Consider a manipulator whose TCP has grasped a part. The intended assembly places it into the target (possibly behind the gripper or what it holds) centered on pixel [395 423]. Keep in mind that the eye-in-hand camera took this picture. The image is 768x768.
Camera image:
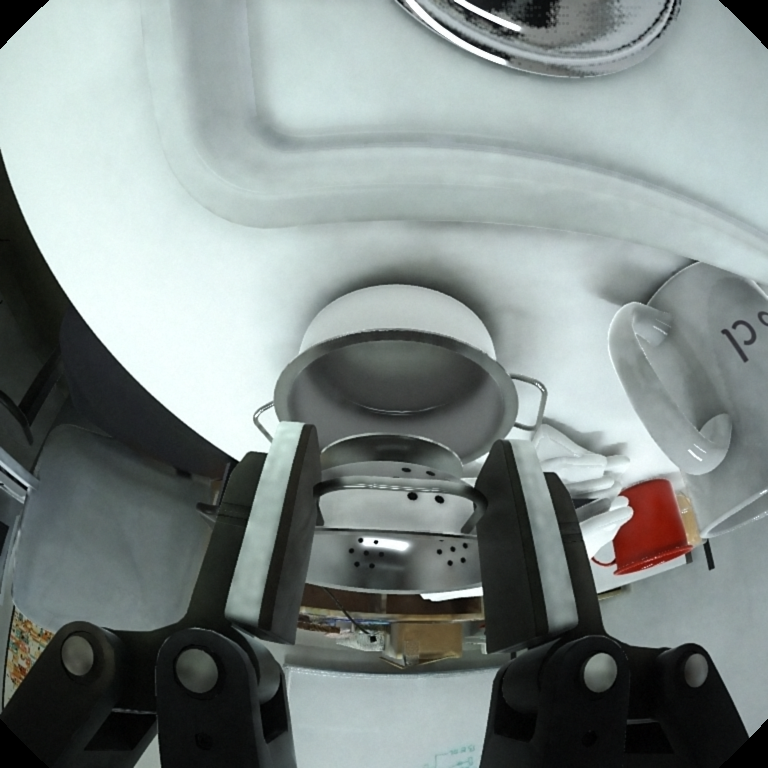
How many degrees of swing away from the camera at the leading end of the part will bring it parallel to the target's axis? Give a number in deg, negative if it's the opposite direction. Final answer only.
-1.4
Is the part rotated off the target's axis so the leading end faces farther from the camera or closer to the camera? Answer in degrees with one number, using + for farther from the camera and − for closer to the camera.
+1.4
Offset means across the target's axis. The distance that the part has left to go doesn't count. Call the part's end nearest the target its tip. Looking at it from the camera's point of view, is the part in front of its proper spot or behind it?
behind
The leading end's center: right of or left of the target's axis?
Left
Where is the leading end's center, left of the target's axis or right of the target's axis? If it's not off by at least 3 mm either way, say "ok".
ok
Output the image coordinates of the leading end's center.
(389, 472)
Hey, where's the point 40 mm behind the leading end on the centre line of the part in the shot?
(384, 574)
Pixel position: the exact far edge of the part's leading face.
(388, 500)
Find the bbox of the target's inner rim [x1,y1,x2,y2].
[286, 342, 505, 471]
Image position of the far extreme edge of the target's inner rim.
(392, 472)
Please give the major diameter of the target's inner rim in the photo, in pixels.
219 px
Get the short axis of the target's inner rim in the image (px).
130 px
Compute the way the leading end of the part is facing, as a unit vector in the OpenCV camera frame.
[0.05, -0.75, 0.66]
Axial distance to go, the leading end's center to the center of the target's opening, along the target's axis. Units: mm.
20 mm
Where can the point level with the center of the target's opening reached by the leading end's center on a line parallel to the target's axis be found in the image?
(391, 429)
